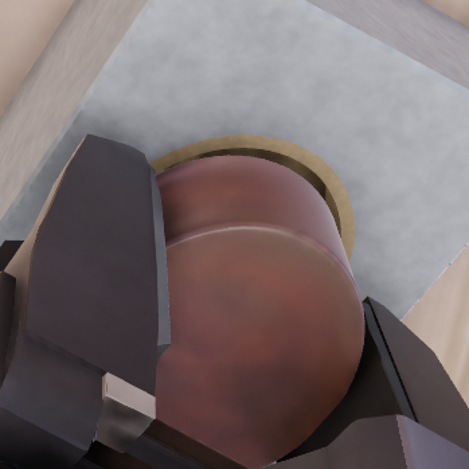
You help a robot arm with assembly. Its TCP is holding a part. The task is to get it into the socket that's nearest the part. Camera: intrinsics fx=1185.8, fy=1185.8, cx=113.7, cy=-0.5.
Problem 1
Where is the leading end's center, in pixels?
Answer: (204, 280)
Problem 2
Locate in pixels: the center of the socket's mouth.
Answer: (212, 264)
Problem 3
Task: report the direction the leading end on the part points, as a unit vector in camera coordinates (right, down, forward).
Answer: [-0.01, -0.36, 0.93]
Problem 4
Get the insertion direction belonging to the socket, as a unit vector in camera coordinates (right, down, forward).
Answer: [-0.05, -0.44, 0.90]
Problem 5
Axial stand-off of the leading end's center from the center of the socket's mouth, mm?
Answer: 11.6 mm
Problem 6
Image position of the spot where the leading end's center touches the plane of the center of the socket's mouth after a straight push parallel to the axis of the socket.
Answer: (195, 228)
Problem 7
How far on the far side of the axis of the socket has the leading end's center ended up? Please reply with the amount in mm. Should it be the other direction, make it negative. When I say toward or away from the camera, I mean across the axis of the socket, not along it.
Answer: -6.9
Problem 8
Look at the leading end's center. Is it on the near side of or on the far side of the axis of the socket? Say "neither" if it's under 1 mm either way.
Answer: near side
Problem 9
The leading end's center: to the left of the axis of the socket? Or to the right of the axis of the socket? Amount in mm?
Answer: left, 1.5 mm
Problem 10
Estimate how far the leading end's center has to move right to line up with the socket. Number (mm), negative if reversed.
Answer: 1.5
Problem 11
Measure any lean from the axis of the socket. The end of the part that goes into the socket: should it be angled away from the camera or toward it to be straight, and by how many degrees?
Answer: Toward the camera, 5°
